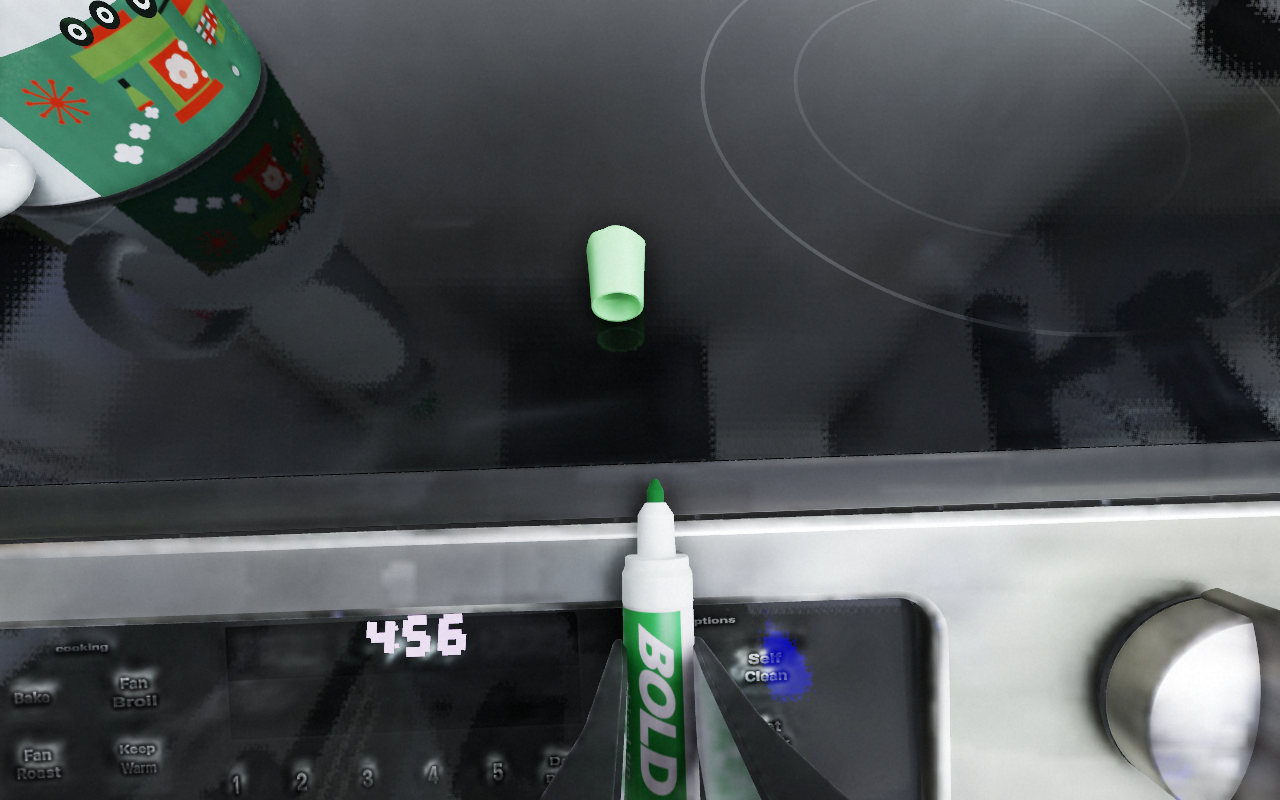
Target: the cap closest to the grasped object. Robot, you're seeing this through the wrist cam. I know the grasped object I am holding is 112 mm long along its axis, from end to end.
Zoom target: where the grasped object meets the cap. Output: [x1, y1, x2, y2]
[450, 220, 850, 620]
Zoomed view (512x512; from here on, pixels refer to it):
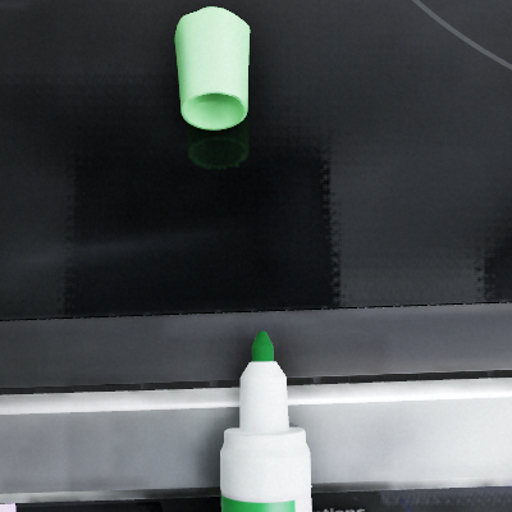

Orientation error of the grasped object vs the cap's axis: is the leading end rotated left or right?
Right

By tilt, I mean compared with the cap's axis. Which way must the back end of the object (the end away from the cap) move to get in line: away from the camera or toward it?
Toward it

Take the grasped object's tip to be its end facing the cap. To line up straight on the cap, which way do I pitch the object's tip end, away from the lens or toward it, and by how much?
Away from the lens, 13°

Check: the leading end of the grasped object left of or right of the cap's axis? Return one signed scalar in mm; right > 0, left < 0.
8

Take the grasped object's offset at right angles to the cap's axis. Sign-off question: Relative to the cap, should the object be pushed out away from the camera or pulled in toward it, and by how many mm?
In toward the camera, 2 mm

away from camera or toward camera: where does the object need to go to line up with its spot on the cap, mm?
toward camera, 2 mm

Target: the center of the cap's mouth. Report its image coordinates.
(214, 111)

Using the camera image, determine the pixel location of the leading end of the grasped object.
(262, 331)

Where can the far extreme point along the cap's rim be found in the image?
(216, 128)

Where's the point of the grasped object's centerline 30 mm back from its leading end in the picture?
(265, 489)

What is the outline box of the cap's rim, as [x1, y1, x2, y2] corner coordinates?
[184, 93, 244, 128]

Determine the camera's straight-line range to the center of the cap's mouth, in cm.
14.5 cm

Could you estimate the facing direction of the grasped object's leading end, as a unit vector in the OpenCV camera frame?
[-0.02, -0.98, 0.20]

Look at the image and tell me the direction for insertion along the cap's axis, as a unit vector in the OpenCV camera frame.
[-0.05, -0.91, 0.41]

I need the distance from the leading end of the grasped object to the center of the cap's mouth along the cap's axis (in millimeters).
53 mm

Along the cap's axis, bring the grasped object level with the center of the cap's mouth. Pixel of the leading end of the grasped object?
(249, 114)
